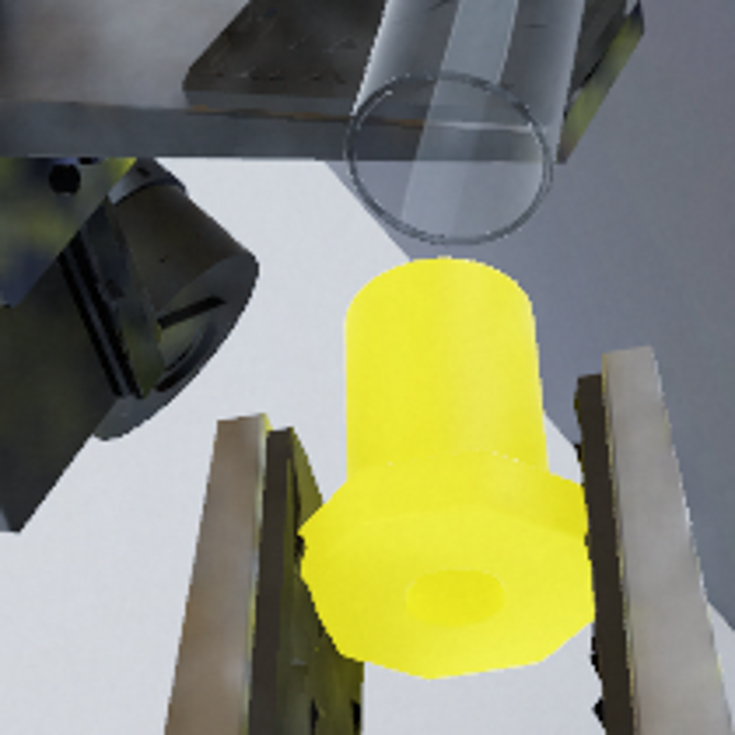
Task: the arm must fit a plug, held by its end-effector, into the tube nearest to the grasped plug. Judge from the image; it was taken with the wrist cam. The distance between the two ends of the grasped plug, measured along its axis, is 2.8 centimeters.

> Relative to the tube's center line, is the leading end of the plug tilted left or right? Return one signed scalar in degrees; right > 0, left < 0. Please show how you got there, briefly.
Leading end at (438, 319)
20 mm back along its center line: (450, 510)
If it were straight, that would be at (400, 480)
The difference has a component of 55.3 px right
At about 12.65 px/mm, that's 55.3 / 12.65 = 4.4 mm
Its rear end leans asin(4.4 / 20) = 13° that way, so its leading end points left
=> -13
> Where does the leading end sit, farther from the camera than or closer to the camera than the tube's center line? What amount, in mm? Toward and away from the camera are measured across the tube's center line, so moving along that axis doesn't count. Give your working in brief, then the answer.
Leading end at (438, 319), tube at (447, 163)
Gap along the axis ≈ 17.8 mm
Pushed straight in, it lands at (467, 194)
Its miss has a component of 25.4 px farther from the camera
Scale that way ≈ 9.02 px/mm
Offset = 25.4 / 9.02 = 2.8 mm
=> 2.8 mm farther
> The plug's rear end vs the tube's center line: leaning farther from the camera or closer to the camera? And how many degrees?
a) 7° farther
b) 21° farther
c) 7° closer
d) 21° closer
a
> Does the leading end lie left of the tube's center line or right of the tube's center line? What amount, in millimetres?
2.4 mm right
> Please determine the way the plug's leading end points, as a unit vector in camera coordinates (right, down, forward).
[-0.06, -0.82, 0.57]
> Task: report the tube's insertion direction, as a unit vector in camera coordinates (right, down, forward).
[0.13, -0.71, 0.69]
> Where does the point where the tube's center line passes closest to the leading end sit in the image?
(417, 287)
